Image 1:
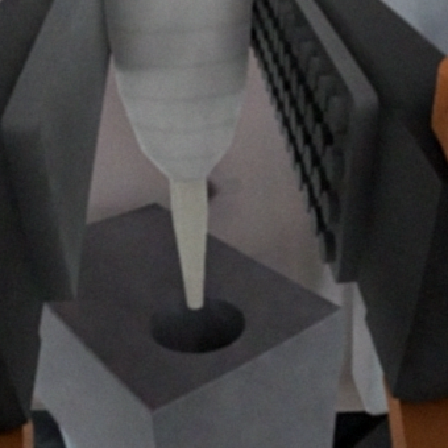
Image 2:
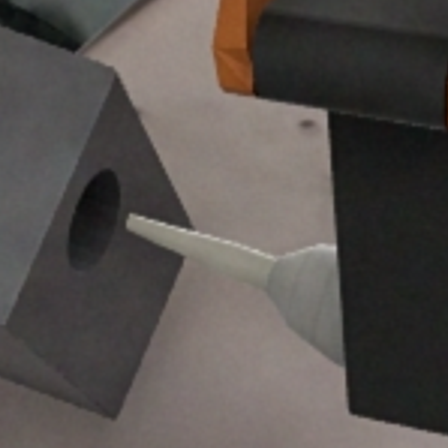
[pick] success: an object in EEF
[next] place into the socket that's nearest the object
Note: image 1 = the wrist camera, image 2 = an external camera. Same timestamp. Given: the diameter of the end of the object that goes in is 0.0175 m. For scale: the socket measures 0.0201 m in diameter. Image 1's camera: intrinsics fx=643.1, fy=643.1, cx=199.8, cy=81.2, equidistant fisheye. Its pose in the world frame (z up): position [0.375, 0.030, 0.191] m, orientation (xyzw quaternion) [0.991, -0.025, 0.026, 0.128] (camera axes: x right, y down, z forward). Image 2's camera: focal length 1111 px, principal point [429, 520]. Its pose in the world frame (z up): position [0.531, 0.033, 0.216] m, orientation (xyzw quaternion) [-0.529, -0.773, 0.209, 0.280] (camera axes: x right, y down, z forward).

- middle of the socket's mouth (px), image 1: [196, 323]
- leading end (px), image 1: [195, 304]
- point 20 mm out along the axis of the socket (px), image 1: [192, 239]
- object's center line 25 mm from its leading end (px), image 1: [188, 190]
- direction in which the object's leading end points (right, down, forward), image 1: [0.04, 0.97, 0.25]
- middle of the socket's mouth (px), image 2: [94, 222]
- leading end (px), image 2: [129, 221]
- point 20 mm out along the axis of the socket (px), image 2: [195, 260]
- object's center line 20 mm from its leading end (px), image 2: [232, 260]
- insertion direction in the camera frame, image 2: [-0.94, -0.35, 0.03]
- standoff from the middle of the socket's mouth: 6.8 mm
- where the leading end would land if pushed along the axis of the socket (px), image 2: [94, 208]
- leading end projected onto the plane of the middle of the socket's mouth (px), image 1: [196, 332]

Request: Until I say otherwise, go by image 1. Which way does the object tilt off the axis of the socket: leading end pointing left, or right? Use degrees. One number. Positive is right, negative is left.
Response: 0

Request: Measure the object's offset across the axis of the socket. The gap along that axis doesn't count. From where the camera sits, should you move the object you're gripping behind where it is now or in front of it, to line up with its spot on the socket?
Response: Behind

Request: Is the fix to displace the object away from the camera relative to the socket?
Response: Yes

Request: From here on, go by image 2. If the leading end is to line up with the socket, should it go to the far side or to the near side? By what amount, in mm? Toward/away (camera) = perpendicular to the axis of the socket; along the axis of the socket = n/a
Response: 1.8 mm to the far side

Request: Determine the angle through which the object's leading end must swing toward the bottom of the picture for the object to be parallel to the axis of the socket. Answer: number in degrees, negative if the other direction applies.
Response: 0

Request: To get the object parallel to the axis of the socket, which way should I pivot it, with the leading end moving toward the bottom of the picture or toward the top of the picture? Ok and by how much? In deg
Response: 0°
